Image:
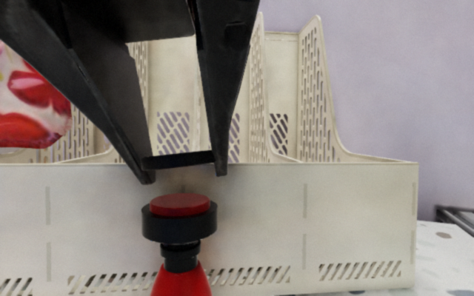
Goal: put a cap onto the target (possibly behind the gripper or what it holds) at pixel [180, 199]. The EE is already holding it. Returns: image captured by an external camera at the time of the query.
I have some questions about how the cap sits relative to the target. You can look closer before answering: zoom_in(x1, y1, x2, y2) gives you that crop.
zoom_in(150, 120, 260, 230)
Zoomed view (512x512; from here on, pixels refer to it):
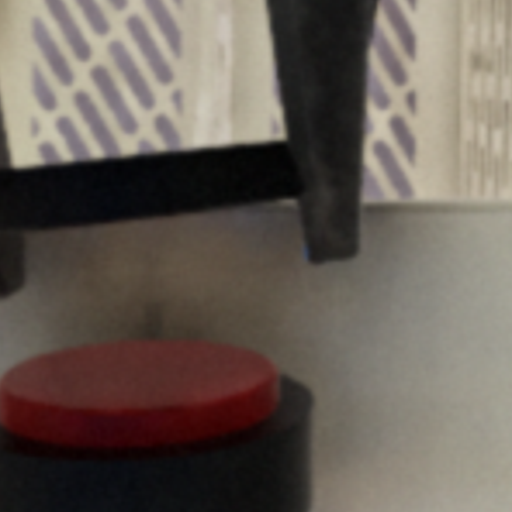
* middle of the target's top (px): (141, 370)
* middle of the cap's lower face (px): (145, 213)
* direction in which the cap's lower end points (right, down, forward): [0.11, 0.99, -0.02]
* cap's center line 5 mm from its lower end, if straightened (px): (145, 170)
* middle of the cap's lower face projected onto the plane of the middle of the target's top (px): (146, 363)
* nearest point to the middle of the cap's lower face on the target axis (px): (140, 217)

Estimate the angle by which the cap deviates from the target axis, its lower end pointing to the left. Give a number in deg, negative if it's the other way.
-6

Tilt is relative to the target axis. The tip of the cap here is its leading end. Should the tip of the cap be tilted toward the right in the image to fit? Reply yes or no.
no

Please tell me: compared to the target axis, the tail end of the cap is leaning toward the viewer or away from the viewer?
away

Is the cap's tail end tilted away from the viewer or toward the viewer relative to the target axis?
away
